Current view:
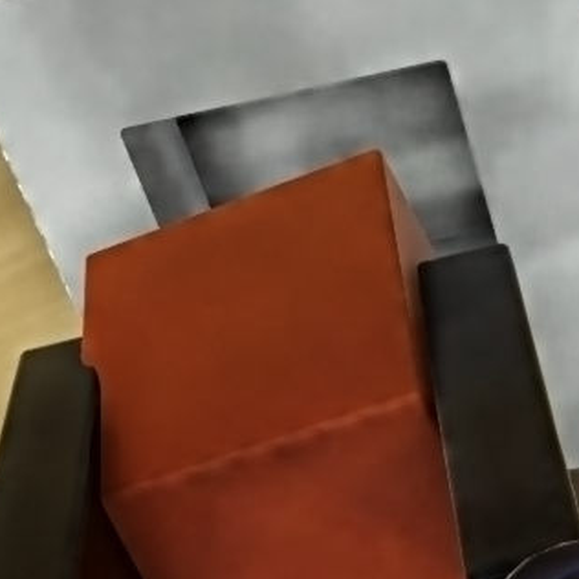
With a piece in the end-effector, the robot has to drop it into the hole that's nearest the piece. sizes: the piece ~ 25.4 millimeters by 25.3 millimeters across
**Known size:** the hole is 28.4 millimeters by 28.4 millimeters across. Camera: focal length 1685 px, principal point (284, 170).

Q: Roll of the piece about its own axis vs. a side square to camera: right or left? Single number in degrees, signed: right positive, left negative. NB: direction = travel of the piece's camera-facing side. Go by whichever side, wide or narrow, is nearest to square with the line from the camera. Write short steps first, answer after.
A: Across its leading end, its midline runs from (154, 351) to (436, 252)
Square to the camera, that would run from (139, 317) to (445, 288)
So it's rolled about 20° left
Answer: -20
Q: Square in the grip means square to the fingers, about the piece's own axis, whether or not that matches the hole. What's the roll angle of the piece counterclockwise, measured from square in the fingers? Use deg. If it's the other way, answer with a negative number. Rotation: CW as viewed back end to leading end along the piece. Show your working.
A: Across its leading end, its midline runs from (154, 351) to (436, 252)
Square in the fingers, that would run from (145, 336) to (442, 268)
So it's rolled about 9° counterclockwise
Answer: +9
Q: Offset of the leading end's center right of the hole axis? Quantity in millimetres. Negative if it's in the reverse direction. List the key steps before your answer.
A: Leading end at (292, 303), hole at (325, 229)
Gap along the axis ≈ 10.1 mm
Pushed straight in, it lands at (300, 230)
Its miss has a component of 24.5 px left
Scale that way ≈ 11.49 px/mm
Offset = 24.5 / 11.49 = 2.1 mm
Answer: -2.1
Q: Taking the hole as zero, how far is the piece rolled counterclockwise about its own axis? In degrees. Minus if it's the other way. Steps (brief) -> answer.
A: Across its leading end, its midline runs from (154, 351) to (436, 252)
Matched to the hole, that would run from (147, 340) to (441, 264)
So it's rolled about 7° counterclockwise
Answer: +7
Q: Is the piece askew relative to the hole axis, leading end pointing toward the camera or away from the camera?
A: Toward
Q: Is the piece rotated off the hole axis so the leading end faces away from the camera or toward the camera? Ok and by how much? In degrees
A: Toward, 6 degrees
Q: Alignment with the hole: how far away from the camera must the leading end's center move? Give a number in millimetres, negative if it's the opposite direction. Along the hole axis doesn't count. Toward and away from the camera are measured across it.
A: -0.3
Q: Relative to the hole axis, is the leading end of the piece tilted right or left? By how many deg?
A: Left, 8 degrees
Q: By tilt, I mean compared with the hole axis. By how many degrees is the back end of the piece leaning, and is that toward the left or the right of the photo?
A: 8°, toward the right.
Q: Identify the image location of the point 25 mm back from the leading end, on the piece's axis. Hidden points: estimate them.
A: (315, 552)
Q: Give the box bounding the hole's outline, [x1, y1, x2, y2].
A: [118, 58, 521, 378]
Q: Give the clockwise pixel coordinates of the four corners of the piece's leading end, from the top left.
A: (82, 253), (378, 143), (487, 349), (218, 439)
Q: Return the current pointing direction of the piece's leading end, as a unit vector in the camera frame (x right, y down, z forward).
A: [-0.06, -0.65, 0.76]
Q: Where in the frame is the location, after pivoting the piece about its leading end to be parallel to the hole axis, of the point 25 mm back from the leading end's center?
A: (266, 527)
